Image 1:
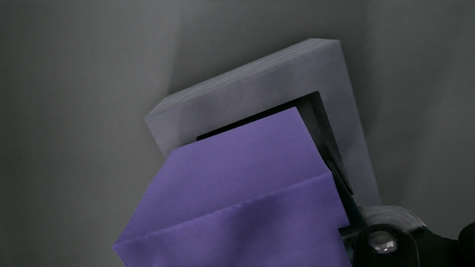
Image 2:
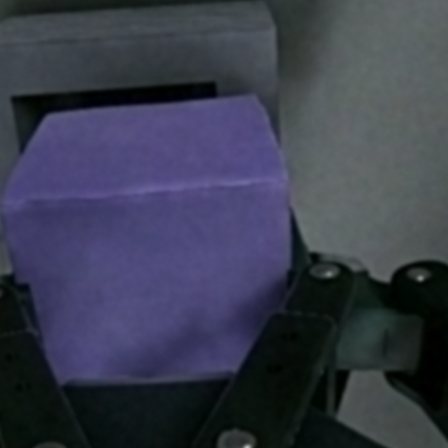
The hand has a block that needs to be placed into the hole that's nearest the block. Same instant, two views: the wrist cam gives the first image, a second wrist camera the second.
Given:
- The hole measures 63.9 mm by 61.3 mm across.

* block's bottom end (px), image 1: (255, 182)
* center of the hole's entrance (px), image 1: (276, 167)
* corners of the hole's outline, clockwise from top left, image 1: (194, 137), (322, 88), (353, 196), (240, 234)
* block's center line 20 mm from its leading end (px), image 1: (254, 206)
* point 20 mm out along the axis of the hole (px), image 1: (283, 188)
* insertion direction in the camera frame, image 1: [-0.02, -0.33, 0.94]
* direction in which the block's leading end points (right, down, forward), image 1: [0.07, -0.34, 0.94]
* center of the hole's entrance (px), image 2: (122, 181)
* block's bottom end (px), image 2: (158, 192)
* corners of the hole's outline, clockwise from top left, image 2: (10, 92), (216, 81), (226, 259), (38, 262)
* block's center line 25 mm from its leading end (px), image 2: (158, 232)
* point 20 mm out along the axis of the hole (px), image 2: (113, 209)
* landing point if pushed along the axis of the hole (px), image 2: (160, 182)
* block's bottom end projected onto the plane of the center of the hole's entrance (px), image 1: (253, 174)

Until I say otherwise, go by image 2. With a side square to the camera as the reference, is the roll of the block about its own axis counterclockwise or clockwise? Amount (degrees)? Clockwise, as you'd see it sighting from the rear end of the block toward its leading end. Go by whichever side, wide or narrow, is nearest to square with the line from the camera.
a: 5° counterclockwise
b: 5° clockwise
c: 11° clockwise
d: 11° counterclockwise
a

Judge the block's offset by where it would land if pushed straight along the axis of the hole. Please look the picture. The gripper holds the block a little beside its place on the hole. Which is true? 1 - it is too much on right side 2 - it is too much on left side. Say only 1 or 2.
1

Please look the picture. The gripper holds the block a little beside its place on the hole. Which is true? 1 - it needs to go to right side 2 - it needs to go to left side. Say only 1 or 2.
2

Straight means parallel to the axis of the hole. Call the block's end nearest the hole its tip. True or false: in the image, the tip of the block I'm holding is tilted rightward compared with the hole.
False

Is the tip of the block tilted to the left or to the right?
The tip is tilted to the left.

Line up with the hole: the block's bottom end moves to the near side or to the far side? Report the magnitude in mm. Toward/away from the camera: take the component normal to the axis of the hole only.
far side, 3.1 mm
